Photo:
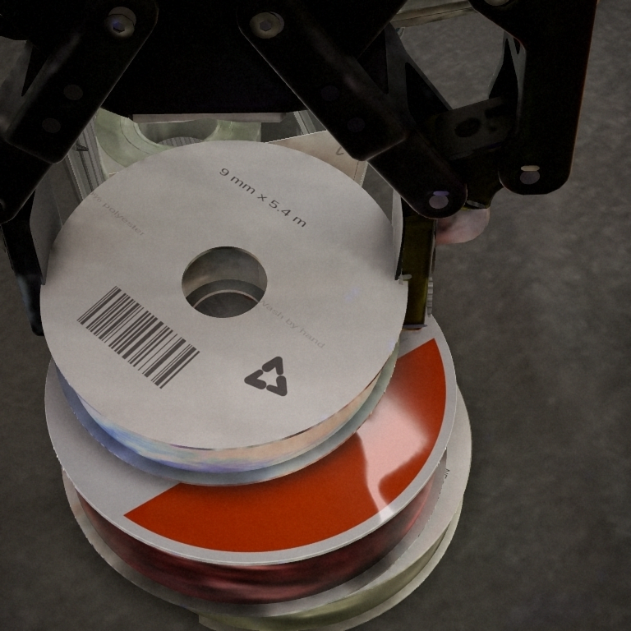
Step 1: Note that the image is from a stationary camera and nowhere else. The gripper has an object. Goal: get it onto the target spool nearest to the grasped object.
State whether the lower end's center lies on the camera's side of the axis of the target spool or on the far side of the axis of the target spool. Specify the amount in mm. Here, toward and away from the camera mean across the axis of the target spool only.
Far side, 8.7 mm
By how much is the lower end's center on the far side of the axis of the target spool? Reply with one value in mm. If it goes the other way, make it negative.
8.7
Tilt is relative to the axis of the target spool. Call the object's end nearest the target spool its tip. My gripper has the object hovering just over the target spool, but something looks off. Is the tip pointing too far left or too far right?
Too far right.
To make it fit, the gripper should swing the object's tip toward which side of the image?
Left
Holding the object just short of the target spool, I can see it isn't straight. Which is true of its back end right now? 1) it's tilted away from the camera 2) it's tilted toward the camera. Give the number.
2
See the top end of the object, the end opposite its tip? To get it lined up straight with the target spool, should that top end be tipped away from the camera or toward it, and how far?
Away from the camera, 8 degrees.
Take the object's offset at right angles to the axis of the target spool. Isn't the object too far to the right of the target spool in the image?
No
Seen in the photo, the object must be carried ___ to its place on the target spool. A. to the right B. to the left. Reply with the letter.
A
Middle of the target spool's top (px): (252, 376)
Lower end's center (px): (227, 326)
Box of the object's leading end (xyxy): [53, 190, 399, 485]
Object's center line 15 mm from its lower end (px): (223, 292)
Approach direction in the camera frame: [-0.02, 0.64, 0.77]
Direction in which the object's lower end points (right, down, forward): [0.00, 0.53, 0.85]
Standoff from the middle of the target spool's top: 8.8 mm
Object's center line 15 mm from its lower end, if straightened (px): (225, 285)
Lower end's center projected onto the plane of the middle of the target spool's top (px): (228, 349)
